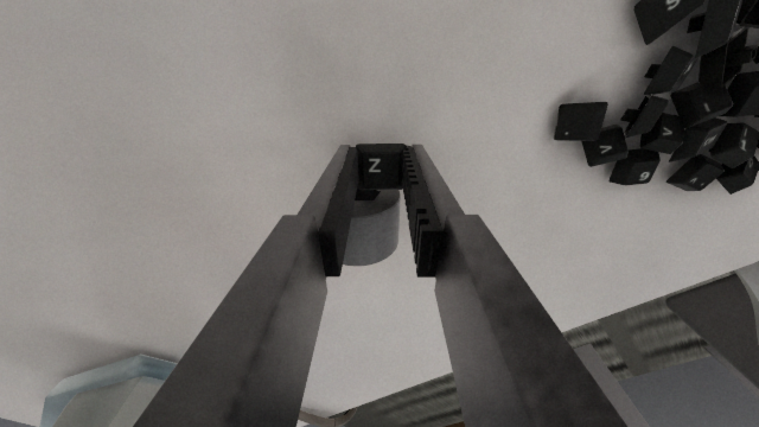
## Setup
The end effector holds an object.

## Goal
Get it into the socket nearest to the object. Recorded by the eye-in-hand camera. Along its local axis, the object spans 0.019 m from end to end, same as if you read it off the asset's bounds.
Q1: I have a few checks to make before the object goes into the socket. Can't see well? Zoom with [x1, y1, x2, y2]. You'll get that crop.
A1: [300, 120, 450, 270]
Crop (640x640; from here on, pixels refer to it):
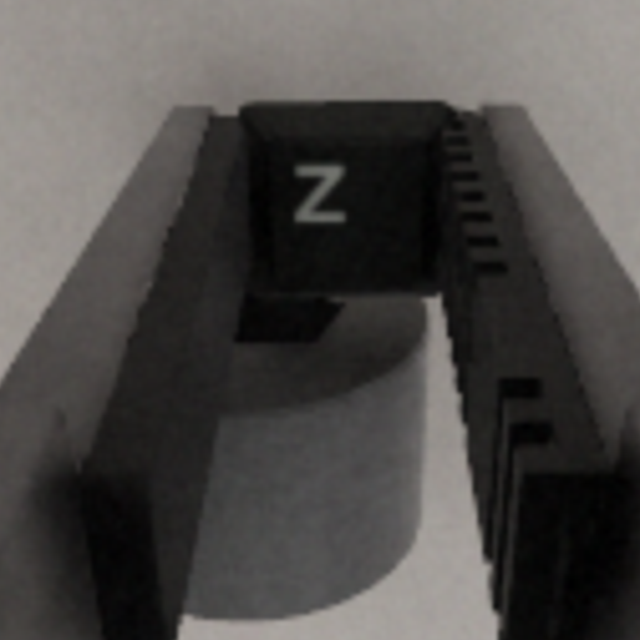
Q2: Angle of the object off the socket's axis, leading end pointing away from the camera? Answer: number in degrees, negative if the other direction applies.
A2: 0
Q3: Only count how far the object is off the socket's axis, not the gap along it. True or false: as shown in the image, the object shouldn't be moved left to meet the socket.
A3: False
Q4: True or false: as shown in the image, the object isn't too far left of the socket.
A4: True
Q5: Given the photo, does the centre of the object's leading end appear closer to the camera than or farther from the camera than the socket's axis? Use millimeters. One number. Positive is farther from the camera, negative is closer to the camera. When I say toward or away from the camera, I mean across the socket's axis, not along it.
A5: -4.6
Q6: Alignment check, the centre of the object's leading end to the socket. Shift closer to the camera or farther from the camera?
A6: Farther
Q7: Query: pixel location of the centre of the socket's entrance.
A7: (245, 312)
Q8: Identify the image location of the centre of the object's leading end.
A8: (348, 304)
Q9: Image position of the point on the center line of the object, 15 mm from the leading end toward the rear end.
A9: (347, 147)
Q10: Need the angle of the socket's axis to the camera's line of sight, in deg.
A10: 62 deg
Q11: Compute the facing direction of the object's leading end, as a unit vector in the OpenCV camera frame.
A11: [0.01, 0.84, 0.54]
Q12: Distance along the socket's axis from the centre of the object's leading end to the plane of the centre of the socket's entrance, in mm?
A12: 3.0 mm
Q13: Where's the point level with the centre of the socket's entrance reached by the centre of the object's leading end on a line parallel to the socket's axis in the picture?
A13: (348, 332)
